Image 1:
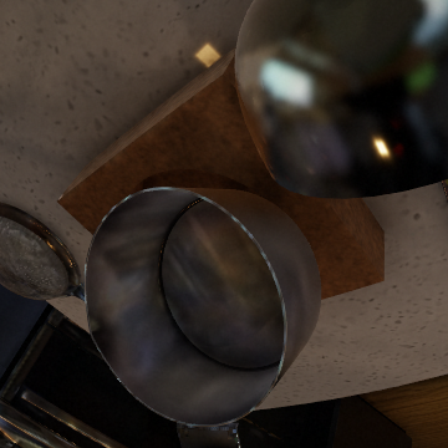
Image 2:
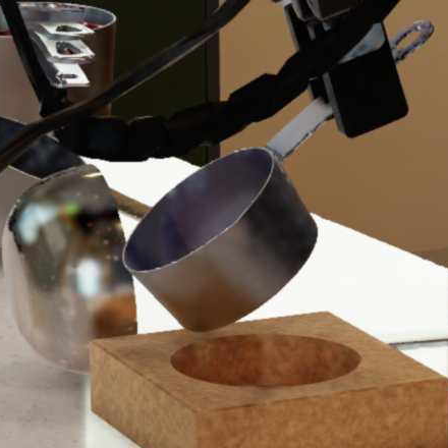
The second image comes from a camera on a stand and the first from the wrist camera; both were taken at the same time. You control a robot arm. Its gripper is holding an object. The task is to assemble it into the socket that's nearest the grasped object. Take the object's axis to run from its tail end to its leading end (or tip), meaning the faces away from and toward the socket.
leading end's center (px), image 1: (232, 284)

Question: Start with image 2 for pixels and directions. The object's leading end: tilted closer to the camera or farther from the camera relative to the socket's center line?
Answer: farther

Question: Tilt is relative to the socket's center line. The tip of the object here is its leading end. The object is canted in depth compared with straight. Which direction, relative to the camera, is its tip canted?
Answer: Away from the camera
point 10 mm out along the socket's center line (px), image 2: (266, 327)
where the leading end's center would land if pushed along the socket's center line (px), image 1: (250, 229)
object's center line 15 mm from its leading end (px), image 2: (221, 239)
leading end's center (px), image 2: (250, 276)
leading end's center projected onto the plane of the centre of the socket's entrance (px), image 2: (250, 344)
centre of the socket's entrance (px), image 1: (204, 241)

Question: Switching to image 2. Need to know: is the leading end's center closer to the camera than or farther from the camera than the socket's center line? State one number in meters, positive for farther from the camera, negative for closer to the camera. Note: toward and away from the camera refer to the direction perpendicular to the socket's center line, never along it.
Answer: 0.0165

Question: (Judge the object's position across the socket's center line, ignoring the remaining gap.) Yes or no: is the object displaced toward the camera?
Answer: No
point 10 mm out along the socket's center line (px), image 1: (195, 264)
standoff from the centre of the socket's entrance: 0.0215 m
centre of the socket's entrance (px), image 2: (266, 359)
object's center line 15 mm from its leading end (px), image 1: (200, 299)

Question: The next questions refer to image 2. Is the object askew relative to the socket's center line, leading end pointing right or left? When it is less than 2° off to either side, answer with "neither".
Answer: right

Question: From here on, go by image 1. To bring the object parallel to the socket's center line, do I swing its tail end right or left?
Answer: right

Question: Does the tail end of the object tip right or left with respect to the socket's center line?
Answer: left
